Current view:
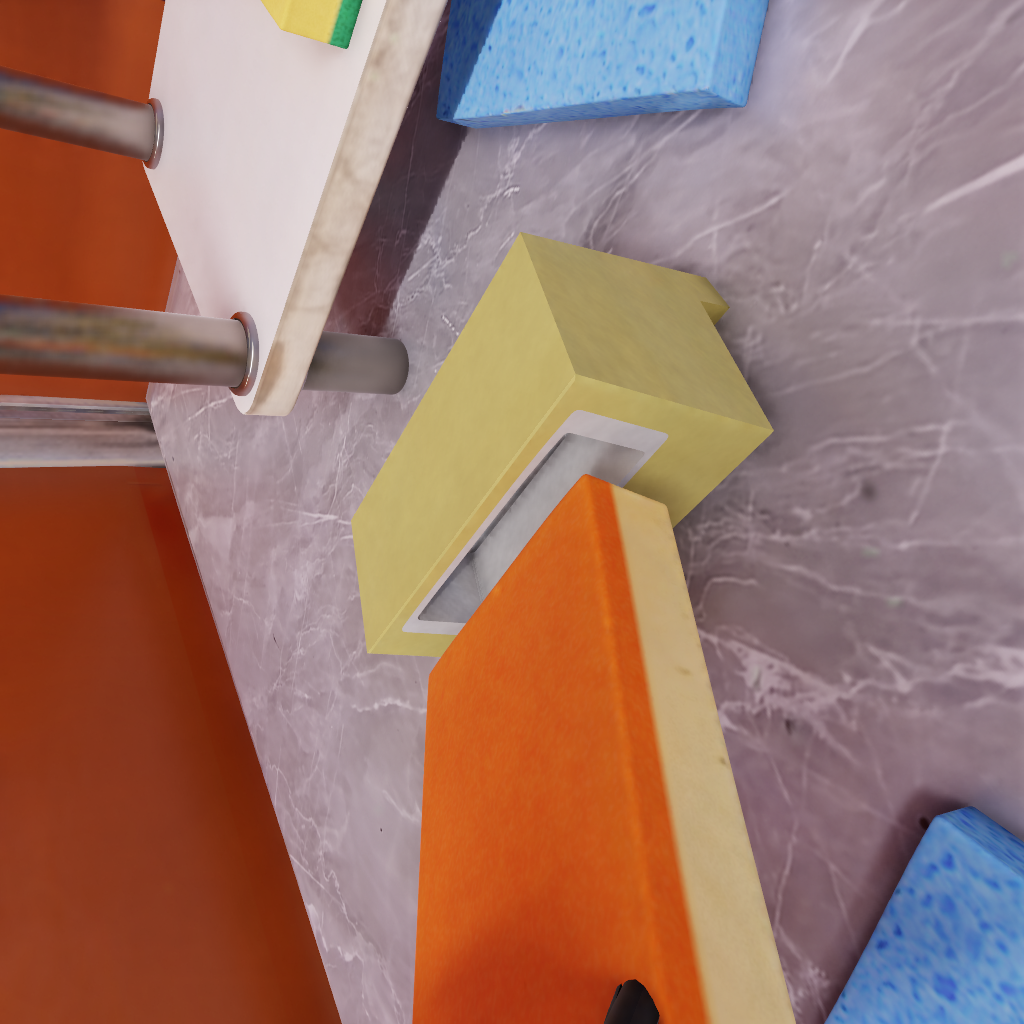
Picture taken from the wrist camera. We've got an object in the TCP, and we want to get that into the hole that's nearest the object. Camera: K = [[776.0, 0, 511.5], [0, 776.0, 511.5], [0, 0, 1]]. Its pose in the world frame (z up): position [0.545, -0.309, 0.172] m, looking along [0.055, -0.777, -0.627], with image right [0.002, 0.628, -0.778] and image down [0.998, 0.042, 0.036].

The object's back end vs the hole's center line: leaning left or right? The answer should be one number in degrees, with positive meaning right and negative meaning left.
-8
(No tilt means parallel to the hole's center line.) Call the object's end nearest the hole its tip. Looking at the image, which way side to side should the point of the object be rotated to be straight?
Left
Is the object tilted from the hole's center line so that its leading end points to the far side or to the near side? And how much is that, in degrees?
far side, 12 deg
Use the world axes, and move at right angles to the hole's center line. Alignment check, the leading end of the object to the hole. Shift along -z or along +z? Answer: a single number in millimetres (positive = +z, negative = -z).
-1
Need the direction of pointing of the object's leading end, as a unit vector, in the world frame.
[-0.64, -0.62, -0.45]
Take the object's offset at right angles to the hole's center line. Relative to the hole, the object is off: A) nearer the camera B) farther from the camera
A
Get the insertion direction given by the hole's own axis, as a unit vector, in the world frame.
[-0.75, -0.62, -0.22]
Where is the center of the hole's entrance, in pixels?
[520, 543]
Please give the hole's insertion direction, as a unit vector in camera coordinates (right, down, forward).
[-0.22, -0.79, 0.58]
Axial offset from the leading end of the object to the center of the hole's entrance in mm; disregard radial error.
15 mm
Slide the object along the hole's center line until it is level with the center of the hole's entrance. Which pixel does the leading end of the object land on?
[520, 537]
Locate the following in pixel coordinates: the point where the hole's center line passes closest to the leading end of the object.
[536, 600]
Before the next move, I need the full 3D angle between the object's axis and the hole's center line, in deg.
15 deg
